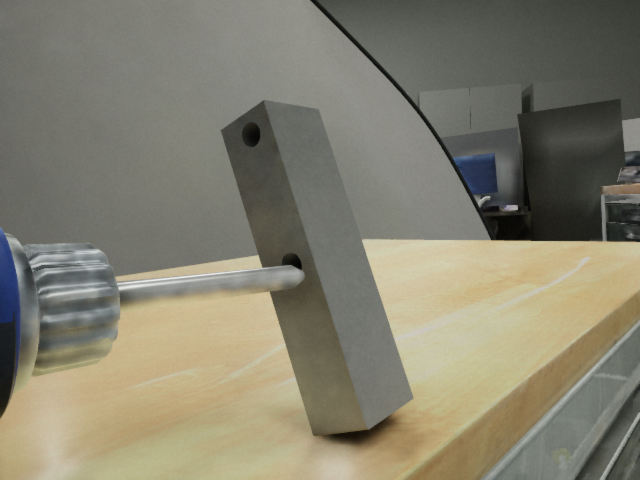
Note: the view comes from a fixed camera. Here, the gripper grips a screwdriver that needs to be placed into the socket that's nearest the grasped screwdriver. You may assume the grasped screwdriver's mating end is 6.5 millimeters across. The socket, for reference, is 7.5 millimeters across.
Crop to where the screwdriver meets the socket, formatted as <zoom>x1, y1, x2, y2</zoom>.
<zoom>170, 180, 360, 370</zoom>
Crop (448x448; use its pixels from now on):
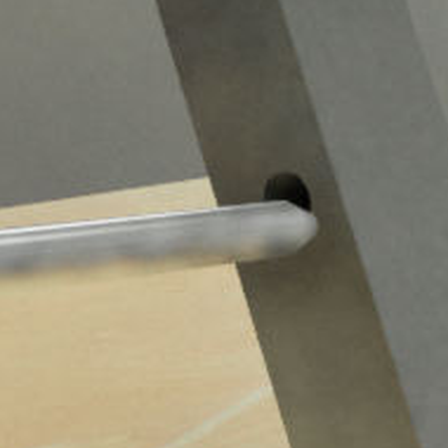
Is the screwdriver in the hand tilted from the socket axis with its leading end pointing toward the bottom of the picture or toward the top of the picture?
Down
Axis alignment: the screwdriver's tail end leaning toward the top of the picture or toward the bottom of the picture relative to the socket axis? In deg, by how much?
Up, 4°
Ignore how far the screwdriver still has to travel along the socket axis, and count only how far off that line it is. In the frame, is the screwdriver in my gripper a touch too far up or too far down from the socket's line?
down
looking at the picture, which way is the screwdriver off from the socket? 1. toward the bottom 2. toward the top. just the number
1
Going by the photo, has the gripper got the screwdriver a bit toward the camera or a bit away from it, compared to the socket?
A bit toward the camera, 5 mm.
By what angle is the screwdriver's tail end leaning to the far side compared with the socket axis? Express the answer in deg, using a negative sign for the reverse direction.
5
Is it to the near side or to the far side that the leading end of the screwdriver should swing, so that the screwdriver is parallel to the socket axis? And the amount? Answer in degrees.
Far side, 5°
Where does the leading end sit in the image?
(308, 225)
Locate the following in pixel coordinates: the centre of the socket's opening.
(286, 201)
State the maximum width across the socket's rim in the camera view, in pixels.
61 px
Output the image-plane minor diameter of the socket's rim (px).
46 px
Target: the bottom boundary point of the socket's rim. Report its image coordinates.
(292, 231)
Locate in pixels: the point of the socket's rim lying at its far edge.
(264, 206)
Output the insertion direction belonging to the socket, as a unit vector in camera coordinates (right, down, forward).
[0.60, -0.09, 0.79]
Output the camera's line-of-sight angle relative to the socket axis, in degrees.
41°
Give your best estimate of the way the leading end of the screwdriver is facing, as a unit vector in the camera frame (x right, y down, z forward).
[0.68, -0.03, 0.73]
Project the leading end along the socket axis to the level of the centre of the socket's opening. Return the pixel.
(326, 221)
